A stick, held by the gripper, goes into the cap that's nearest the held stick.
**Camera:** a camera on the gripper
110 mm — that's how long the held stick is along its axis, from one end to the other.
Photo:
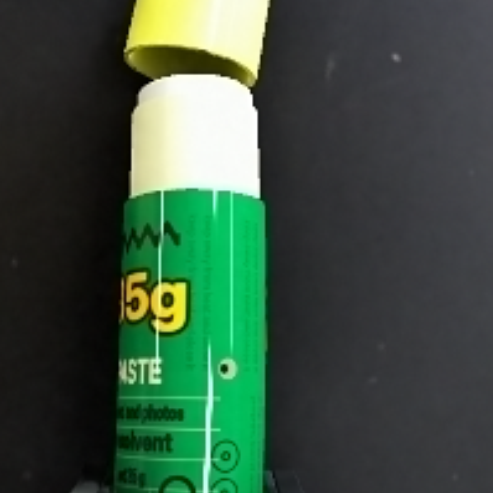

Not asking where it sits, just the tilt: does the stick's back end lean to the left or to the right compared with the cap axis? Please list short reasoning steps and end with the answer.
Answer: Leading end at [194, 95]
50 mm back along its center line: [192, 325]
If it were straight, that would be at [148, 322]
The difference has a component of 43.6 px to the right
At about 4.85 px/mm, that's 43.6 / 4.85 = 9.0 mm
Its back end leans asin(9.0 / 50) = 10° that way, so its leading end points to the left
Answer: Right

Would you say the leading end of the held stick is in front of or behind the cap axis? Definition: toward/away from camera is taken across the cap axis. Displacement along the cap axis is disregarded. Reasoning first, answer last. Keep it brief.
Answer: Leading end at [194, 95], cap at [189, 69]
Gap along the axis ≈ 6.7 mm
Pushed straight in, it lands at [200, 66]
Its miss has a component of 5.0 px toward the viewer
Scale that way ≈ 1.41 px/mm
Offset = 5.0 / 1.41 = 3.5 mm
Answer: In front

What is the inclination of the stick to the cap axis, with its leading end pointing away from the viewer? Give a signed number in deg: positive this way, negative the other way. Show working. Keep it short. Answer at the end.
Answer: If it were straight, the stick would be seen about 73° from end-on
It's seen about 68° from end-on
Its back end leans 73 - 68 = 5° toward the viewer, so its leading end points away from the viewer
Answer: 5

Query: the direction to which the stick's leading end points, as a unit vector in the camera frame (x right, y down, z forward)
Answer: [0.04, -0.95, 0.30]

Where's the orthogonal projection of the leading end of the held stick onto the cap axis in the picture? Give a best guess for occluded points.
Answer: [184, 97]
